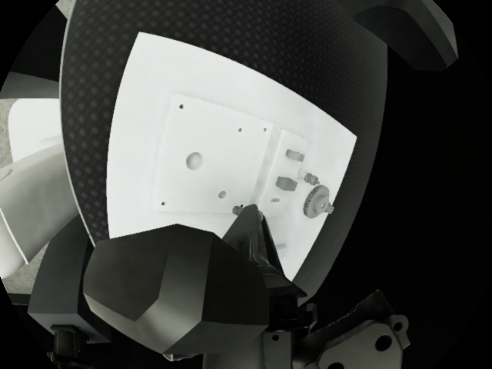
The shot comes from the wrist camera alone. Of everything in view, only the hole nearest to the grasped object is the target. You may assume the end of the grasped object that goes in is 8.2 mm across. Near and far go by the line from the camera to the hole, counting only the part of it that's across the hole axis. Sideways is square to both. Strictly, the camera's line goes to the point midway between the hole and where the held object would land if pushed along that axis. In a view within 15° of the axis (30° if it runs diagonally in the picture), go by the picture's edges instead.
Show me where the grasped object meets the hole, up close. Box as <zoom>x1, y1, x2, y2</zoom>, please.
<zoom>190, 160, 290, 260</zoom>
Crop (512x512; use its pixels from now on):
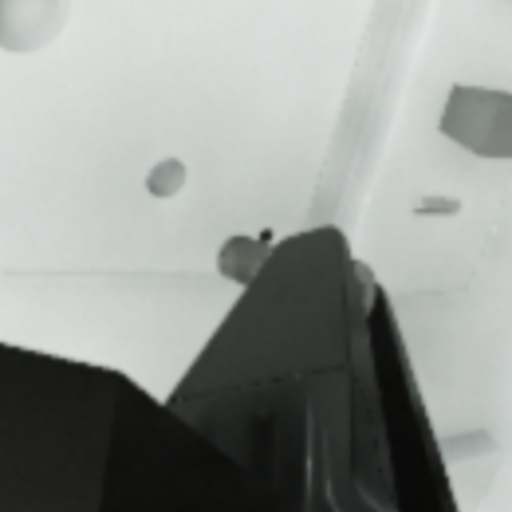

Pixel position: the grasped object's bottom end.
(234, 256)

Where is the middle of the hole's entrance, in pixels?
(167, 178)

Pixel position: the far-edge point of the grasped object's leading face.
(245, 268)

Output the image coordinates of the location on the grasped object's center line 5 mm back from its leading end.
(253, 263)

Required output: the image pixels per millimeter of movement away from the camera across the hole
3.9

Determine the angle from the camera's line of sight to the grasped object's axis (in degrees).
46°

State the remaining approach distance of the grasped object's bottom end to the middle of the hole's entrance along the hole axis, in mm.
31.7 mm

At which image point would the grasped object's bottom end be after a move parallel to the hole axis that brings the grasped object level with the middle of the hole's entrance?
(163, 180)

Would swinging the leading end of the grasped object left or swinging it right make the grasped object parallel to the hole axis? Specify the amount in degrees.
Can't tell exactly from this view: probably between 7° right and 40° right. A closer look or another angle would help.

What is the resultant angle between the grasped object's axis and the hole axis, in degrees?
18°
